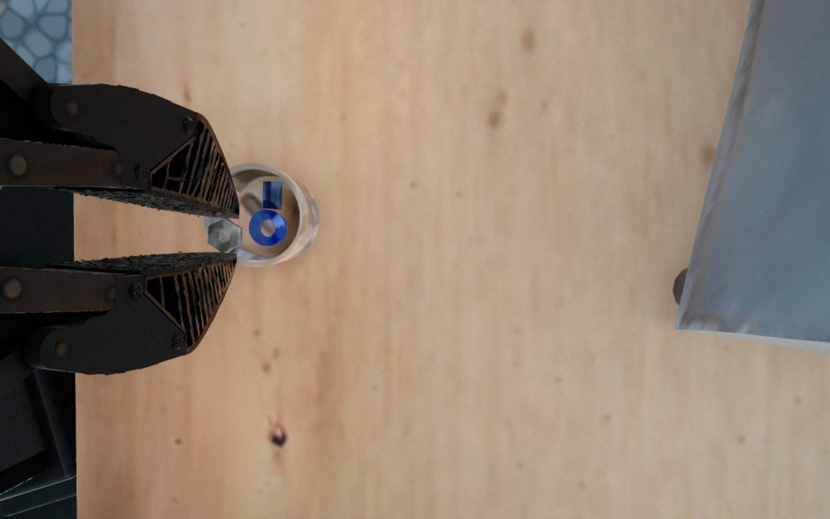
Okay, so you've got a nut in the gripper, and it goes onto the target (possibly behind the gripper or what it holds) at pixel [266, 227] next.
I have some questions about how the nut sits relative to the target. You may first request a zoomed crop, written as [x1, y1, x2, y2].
[210, 170, 310, 270]
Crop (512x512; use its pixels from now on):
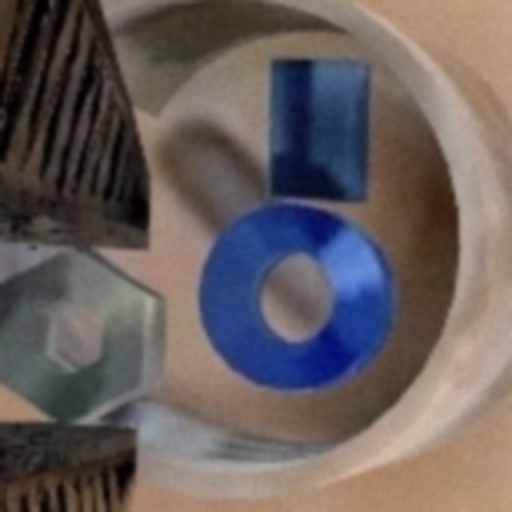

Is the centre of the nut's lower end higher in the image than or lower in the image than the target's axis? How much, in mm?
Lower, 5.1 mm

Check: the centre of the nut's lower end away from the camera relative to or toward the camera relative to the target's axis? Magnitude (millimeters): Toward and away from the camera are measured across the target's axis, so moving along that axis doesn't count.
Away, 4.9 mm

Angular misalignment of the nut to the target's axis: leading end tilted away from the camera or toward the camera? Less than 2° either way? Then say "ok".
Away

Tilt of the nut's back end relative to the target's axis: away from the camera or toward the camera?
Toward
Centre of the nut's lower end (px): (90, 336)
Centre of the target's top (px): (288, 296)
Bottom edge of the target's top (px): (277, 389)
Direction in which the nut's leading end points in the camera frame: [-0.02, -0.03, 1.00]
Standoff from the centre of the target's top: 26.7 mm
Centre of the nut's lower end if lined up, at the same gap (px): (160, 277)
